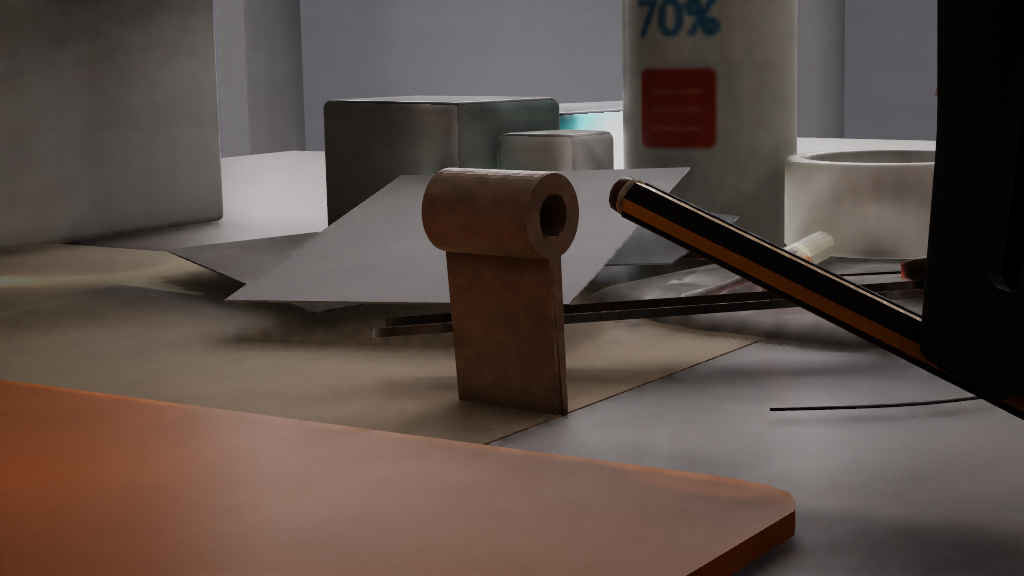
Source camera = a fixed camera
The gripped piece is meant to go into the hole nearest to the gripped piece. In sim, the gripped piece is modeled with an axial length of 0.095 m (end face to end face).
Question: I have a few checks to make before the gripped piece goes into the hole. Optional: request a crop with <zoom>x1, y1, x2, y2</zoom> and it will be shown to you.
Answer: <zoom>460, 50, 780, 370</zoom>
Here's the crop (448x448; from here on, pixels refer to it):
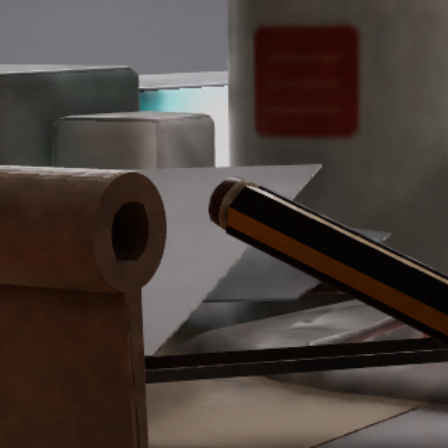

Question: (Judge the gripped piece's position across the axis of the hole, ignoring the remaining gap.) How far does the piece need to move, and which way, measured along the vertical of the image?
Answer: 5.0 mm toward the bottom

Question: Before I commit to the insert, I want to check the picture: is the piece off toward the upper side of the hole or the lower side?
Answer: It's off toward the upper side in the picture.

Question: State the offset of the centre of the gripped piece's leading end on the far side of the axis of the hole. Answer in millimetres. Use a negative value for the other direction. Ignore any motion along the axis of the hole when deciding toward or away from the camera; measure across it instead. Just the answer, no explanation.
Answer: +0.6

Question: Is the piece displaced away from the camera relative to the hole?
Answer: Yes

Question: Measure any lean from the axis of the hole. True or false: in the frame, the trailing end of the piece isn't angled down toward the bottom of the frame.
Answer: False

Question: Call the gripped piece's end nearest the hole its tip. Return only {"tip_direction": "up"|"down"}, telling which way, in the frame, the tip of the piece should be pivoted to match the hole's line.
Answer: {"tip_direction": "down"}

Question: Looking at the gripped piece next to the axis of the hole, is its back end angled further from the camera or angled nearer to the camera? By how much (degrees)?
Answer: Nearer, 2°

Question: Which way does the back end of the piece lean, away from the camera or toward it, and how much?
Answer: Toward the camera, 2 degrees.
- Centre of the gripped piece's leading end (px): (220,197)
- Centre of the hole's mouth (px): (130,232)
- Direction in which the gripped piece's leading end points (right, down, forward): [-0.70, -0.40, 0.60]
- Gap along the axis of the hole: 13.2 mm
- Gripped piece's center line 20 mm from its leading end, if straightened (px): (359,204)
